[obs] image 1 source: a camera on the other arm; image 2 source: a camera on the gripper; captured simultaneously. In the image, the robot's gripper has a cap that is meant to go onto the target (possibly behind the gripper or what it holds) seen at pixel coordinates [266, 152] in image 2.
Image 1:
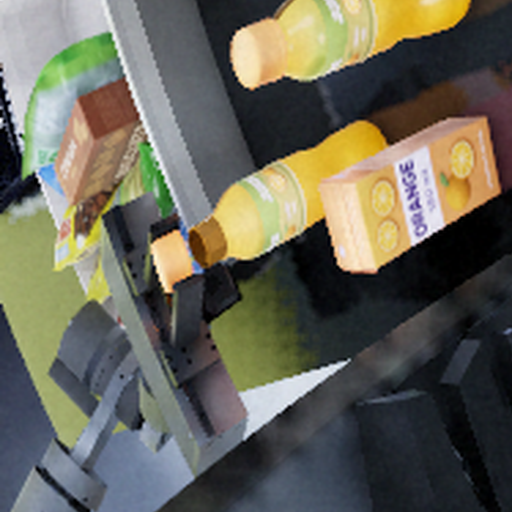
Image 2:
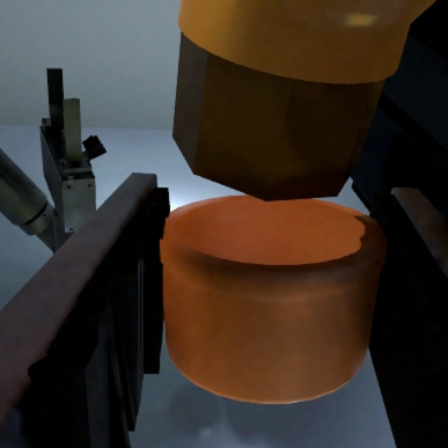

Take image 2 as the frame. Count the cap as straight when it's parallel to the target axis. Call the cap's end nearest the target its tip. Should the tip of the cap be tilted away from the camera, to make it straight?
No

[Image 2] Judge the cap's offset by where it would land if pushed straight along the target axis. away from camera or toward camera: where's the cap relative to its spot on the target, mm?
toward camera, 7.1 mm

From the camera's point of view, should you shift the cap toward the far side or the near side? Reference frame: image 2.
The far side

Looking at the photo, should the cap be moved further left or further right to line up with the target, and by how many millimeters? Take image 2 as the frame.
Further left, 3.0 mm

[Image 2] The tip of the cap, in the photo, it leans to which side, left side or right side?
left

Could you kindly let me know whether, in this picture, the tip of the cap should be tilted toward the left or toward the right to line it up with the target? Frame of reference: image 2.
The tip should be tilted toward the right.
